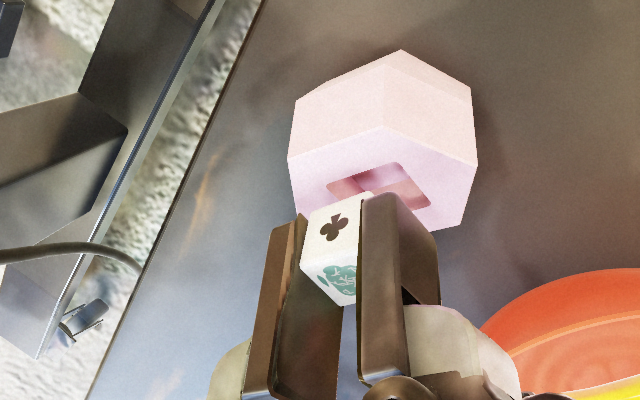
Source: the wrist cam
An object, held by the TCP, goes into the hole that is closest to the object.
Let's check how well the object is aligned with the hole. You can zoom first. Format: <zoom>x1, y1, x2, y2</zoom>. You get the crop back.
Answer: <zoom>210, 80, 500, 370</zoom>
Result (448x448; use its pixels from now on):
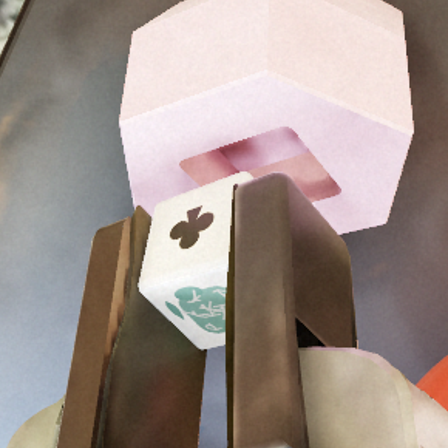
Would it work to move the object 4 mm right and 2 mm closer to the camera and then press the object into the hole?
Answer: No. Swing the object's rear end 3.5° right and 9.1° farther from the camera, pivoting on its leading end. Then make that move, and push it straight in.
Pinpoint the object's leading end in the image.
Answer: (228, 218)
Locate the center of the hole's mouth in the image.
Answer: (261, 178)
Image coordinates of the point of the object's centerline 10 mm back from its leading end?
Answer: (220, 274)
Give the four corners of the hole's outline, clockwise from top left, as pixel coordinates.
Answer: (173, 160), (288, 124), (346, 194), (237, 222)
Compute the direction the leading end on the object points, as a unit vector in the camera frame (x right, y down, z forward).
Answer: [0.16, -0.72, 0.67]
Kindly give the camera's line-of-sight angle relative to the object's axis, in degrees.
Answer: 49.3
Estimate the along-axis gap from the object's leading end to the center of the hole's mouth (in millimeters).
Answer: 6
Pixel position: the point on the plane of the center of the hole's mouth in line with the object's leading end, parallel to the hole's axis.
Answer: (230, 183)
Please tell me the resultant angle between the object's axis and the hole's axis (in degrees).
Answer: 9.8
